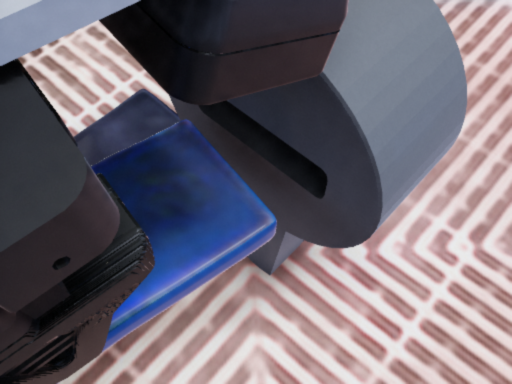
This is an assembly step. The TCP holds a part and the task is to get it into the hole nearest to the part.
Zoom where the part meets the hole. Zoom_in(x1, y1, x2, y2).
zoom_in(100, 0, 390, 290)
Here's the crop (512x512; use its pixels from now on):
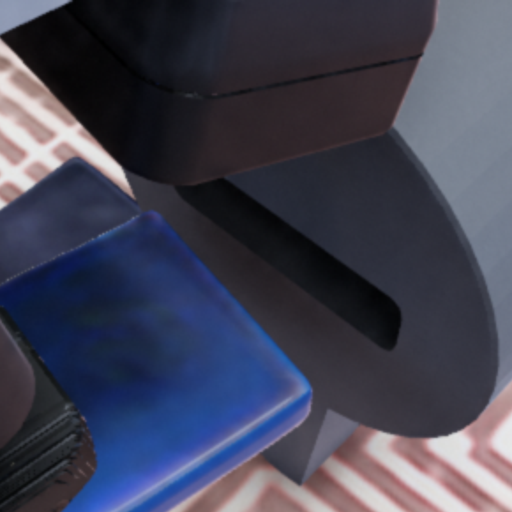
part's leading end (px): (232, 304)
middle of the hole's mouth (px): (277, 244)
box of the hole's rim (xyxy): [165, 135, 404, 357]
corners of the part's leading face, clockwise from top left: (155, 203), (318, 384), (315, 414), (159, 237)
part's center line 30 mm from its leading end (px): (102, 381)
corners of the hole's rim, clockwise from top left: (165, 135), (404, 307), (393, 357), (172, 192)
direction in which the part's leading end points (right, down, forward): [0.80, -0.49, 0.35]
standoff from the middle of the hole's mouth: 12.8 mm
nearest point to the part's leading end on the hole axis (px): (231, 282)
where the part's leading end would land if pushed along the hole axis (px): (276, 266)
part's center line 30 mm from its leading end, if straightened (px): (120, 401)
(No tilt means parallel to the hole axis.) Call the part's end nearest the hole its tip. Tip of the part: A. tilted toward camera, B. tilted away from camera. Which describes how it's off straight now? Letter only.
A
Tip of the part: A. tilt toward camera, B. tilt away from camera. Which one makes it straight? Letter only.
B
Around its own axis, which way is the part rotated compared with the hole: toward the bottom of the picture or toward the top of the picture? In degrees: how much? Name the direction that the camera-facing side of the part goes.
up, 0.3°
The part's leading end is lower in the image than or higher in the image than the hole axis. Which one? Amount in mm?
lower, 3.3 mm
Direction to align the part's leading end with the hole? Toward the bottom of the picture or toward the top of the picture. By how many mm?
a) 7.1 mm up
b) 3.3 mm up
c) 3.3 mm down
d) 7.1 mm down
b
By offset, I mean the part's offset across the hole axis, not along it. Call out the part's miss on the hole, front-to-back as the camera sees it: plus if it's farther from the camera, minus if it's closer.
+6.9 mm
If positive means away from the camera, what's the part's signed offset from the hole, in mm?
+6.9 mm
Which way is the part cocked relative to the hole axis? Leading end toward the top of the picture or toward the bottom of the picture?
down
